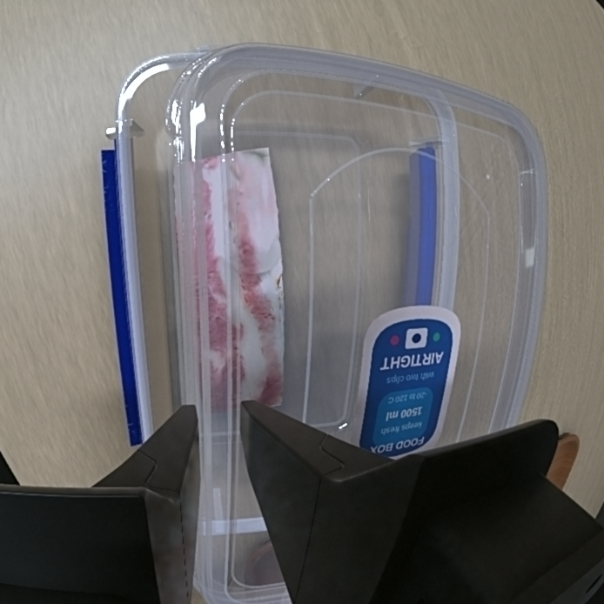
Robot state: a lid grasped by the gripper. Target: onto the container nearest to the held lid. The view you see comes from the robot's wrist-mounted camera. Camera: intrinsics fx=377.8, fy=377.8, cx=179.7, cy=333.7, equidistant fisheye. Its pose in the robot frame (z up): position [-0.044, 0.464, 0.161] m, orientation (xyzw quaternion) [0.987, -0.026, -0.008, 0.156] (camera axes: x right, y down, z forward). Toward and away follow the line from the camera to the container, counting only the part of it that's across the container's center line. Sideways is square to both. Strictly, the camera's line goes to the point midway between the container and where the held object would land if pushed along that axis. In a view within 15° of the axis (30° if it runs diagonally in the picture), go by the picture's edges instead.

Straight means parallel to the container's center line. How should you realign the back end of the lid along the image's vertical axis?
Tilt it down
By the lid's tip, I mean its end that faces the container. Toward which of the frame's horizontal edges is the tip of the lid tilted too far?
Toward the bottom edge
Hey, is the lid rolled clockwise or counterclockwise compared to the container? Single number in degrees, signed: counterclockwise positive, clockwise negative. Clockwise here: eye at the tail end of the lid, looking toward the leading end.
0
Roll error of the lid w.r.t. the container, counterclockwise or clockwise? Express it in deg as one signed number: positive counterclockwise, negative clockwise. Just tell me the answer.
0
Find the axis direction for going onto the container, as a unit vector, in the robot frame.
[0.00, 0.00, -1.00]
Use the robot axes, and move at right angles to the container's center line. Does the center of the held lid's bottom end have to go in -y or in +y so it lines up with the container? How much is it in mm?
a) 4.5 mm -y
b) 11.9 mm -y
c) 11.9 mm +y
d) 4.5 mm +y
c
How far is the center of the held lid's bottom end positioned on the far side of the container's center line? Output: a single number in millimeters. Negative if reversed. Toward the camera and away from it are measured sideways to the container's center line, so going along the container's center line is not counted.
24.4
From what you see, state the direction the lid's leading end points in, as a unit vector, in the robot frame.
[-0.04, -0.04, -1.00]
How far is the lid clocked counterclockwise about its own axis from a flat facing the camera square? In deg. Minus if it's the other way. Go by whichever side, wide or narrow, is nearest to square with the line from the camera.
34
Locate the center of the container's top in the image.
(313, 332)
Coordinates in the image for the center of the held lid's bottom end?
(385, 378)
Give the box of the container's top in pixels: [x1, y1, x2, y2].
[113, 57, 452, 538]
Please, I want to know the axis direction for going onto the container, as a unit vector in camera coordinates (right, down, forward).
[0.01, -0.31, 0.95]
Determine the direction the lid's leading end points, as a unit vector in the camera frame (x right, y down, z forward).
[-0.03, -0.26, 0.96]
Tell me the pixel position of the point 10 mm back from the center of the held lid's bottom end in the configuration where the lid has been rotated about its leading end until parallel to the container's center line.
(398, 391)
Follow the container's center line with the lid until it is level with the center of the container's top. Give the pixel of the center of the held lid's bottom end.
(363, 358)
